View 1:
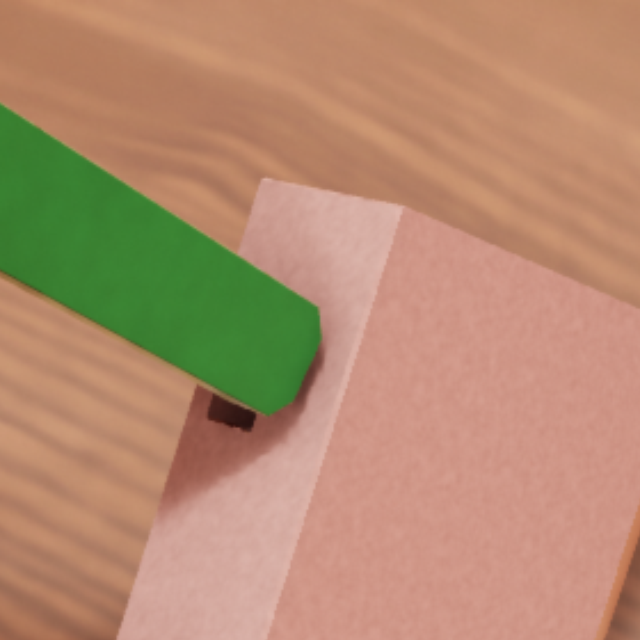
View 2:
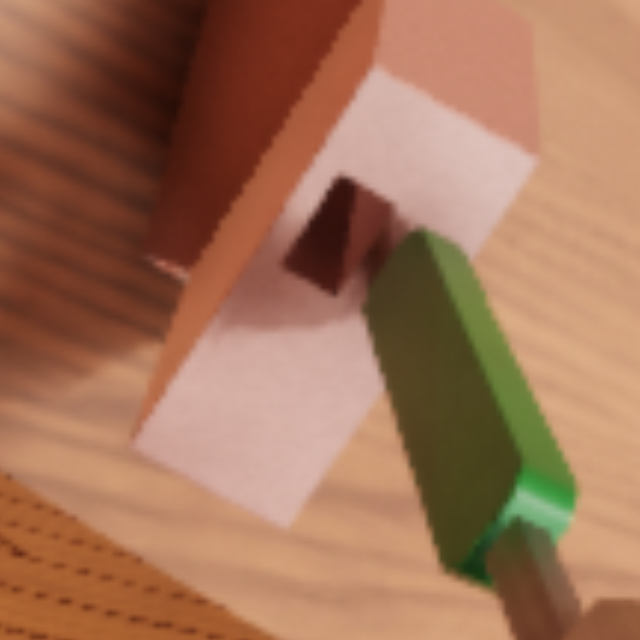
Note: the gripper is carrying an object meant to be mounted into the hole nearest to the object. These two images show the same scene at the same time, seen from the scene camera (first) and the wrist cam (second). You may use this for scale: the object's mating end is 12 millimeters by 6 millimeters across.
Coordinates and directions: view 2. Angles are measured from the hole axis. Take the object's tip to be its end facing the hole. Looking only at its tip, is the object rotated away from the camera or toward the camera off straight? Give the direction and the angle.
Away from the camera, 4°
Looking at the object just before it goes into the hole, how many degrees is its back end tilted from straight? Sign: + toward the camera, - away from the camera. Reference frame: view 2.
+4°
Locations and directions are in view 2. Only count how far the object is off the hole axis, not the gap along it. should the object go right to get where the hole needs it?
no
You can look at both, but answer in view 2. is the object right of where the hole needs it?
yes
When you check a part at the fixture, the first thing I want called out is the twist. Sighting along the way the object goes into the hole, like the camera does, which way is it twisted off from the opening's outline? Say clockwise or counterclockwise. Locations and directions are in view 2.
clockwise
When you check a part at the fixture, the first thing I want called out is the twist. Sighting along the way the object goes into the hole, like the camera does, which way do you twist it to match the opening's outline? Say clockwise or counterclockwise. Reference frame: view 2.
counterclockwise
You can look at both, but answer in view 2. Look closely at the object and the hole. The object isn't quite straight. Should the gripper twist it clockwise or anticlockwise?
anticlockwise
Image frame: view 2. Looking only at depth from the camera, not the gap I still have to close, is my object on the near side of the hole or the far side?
It's on the far side.
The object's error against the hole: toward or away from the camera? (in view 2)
Away
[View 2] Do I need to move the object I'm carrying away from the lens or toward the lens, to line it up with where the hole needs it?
I need to move it toward the lens.
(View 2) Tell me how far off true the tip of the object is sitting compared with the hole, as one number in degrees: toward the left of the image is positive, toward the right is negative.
10°
